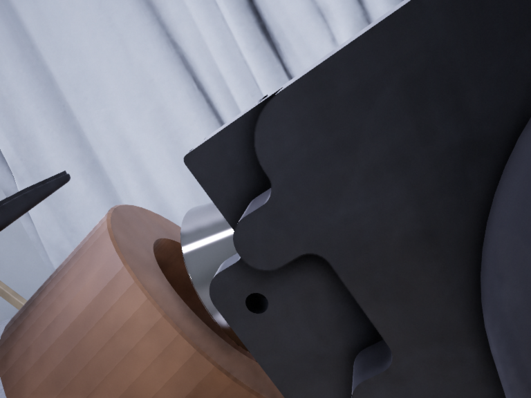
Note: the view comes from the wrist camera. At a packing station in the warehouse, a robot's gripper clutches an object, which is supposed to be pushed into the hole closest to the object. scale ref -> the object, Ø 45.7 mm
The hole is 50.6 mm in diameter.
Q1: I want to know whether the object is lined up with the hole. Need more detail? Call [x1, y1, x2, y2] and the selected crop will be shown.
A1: [90, 138, 350, 398]
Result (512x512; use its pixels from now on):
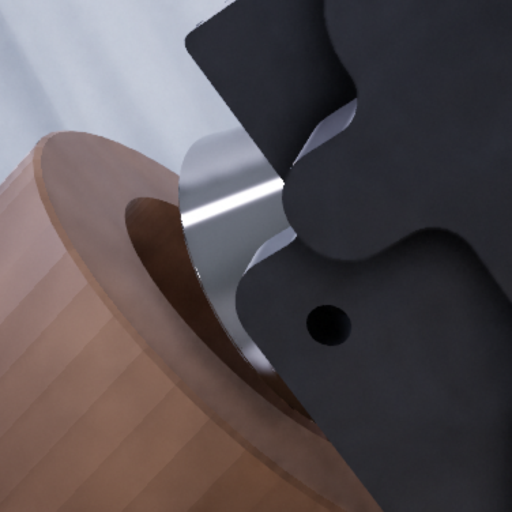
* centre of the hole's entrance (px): (260, 318)
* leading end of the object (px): (287, 278)
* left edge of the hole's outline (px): (135, 198)
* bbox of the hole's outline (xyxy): [124, 197, 387, 453]
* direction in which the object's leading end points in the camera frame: [-0.79, 0.51, 0.33]
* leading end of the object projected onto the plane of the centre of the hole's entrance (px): (246, 322)
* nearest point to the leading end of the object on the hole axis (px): (300, 276)

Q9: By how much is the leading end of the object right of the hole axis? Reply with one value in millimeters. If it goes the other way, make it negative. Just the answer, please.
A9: -1.1

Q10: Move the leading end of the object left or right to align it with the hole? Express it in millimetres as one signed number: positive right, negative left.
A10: 1.1

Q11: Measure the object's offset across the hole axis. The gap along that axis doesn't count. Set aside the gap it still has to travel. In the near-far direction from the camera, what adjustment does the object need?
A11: Move it farther from the camera.

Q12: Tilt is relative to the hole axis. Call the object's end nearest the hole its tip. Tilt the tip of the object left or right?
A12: Right

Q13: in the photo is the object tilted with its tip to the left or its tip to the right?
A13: left

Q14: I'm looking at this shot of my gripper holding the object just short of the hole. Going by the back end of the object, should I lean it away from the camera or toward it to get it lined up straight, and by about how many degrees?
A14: Away from the camera, 13°

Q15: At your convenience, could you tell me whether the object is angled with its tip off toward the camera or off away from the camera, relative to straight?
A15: Away
